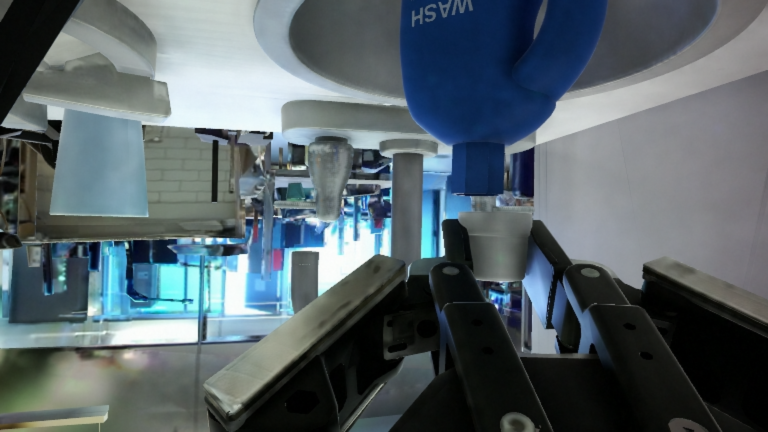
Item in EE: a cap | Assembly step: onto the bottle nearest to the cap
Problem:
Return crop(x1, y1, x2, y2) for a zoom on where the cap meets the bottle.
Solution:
crop(430, 150, 590, 310)
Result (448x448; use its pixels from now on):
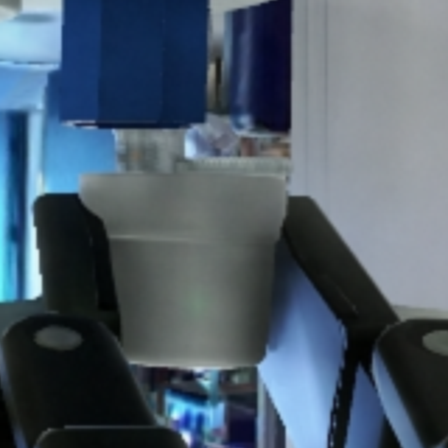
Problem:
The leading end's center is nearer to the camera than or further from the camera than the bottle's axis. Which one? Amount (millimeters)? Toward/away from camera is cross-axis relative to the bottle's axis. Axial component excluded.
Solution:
Unclear from this view: somewhere between 19 mm nearer and 3 mm further. A closer look or another angle would help.
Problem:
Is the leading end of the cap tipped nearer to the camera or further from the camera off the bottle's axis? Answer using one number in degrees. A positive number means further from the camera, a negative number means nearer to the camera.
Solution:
-0.3
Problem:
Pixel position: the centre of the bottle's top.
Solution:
(133, 125)
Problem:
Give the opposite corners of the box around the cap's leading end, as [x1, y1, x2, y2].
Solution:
[79, 171, 287, 178]
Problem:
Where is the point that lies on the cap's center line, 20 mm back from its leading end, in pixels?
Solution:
(177, 334)
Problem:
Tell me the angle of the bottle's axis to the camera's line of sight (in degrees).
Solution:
86.1°
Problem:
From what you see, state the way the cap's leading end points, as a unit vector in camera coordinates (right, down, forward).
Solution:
[0.03, -1.00, 0.01]
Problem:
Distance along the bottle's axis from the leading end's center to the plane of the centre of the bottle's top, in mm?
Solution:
7 mm
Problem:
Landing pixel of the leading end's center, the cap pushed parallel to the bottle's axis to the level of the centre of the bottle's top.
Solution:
(182, 121)
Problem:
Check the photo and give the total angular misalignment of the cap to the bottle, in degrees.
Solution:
0.4°
